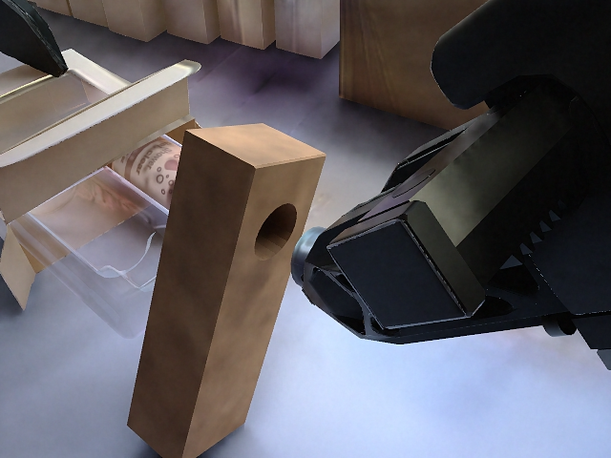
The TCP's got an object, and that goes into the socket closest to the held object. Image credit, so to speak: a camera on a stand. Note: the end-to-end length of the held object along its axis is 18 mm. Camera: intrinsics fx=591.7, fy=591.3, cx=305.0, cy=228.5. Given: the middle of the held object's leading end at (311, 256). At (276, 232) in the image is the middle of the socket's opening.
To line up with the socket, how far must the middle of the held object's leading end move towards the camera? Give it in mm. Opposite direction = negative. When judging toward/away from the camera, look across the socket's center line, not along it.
2.2
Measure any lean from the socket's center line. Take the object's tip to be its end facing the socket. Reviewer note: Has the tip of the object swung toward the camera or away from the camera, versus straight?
The tip has swung 13° away from the camera.
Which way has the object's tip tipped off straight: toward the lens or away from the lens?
Away from the lens, by 13°.
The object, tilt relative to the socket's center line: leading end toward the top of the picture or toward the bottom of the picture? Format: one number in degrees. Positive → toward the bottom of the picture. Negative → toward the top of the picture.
11
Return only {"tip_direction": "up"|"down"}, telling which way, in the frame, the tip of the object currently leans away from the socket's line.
{"tip_direction": "down"}
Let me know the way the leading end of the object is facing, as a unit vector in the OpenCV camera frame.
[-0.76, -0.21, 0.62]
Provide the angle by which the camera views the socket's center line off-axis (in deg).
62
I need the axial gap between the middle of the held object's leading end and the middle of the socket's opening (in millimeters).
12.1
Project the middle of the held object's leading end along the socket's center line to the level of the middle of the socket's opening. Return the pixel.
(277, 236)
